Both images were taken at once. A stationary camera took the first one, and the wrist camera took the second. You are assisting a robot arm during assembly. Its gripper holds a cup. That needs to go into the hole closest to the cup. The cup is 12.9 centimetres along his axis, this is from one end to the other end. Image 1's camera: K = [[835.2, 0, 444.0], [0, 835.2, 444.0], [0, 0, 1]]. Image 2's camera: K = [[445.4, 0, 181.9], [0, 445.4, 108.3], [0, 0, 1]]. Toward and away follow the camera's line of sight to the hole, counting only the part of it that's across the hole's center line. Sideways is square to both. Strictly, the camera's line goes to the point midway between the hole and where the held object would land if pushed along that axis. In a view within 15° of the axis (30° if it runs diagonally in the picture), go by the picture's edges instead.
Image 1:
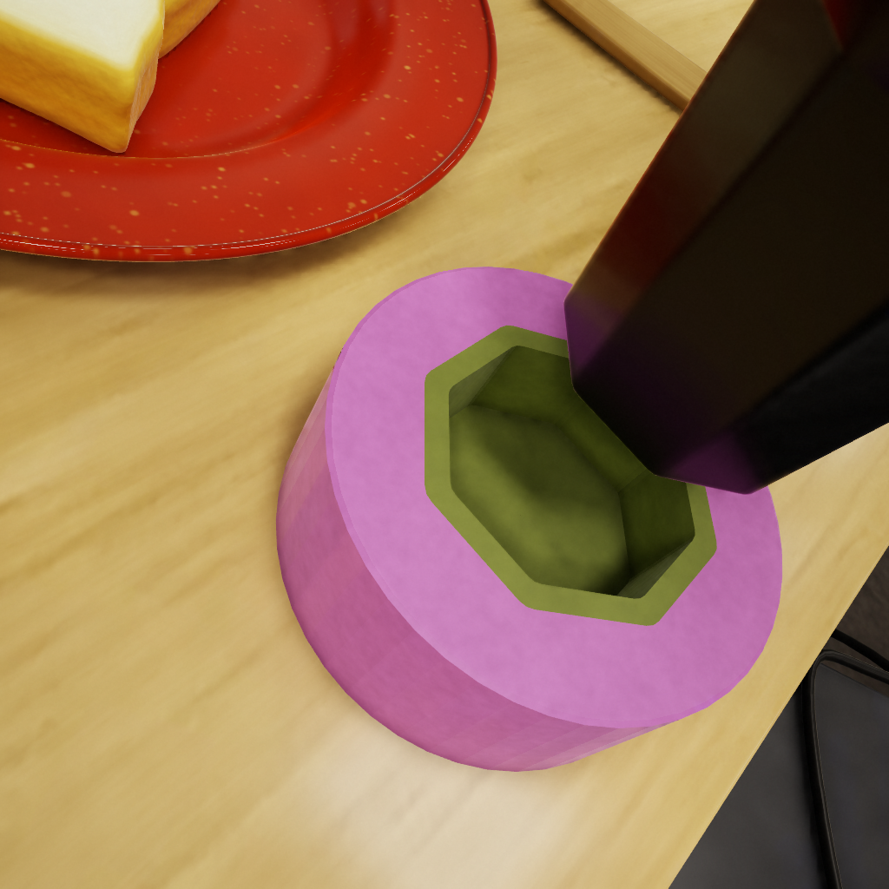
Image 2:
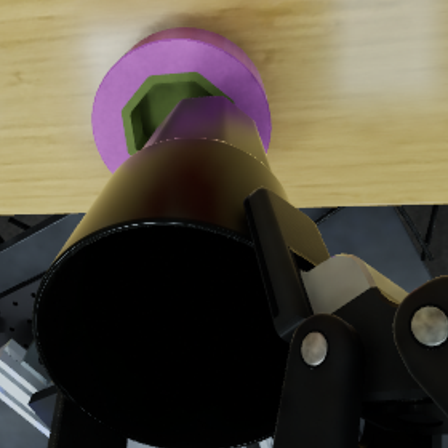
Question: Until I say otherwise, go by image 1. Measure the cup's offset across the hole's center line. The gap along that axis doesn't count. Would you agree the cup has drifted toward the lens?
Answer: No
